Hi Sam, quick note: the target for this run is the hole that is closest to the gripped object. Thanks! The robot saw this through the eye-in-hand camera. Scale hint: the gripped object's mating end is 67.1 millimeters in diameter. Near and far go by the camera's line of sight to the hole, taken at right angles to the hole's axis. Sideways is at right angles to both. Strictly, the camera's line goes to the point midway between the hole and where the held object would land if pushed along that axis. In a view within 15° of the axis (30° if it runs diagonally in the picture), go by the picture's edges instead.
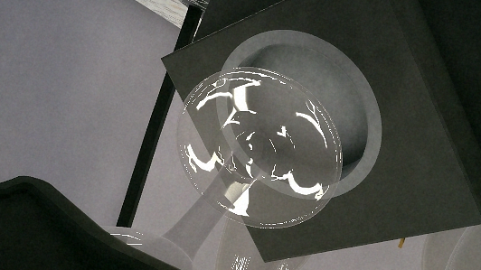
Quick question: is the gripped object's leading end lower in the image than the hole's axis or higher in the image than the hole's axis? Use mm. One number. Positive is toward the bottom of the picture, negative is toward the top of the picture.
-0.3
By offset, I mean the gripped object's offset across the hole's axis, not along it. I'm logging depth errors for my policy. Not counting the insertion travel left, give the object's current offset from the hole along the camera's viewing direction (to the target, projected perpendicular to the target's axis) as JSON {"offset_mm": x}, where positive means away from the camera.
{"offset_mm": -5.3}
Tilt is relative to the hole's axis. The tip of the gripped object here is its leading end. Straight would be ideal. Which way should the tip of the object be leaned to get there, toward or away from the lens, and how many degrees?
Toward the lens, 8.0°
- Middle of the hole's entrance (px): [294, 118]
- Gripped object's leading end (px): [257, 149]
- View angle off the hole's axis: 34.9°
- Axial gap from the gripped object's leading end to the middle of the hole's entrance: 39.8 mm
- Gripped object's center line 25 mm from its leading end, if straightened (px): [223, 179]
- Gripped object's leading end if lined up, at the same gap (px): [249, 157]
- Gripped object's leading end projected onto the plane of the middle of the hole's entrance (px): [301, 111]
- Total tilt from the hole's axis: 9.6°
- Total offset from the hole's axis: 5.3 mm
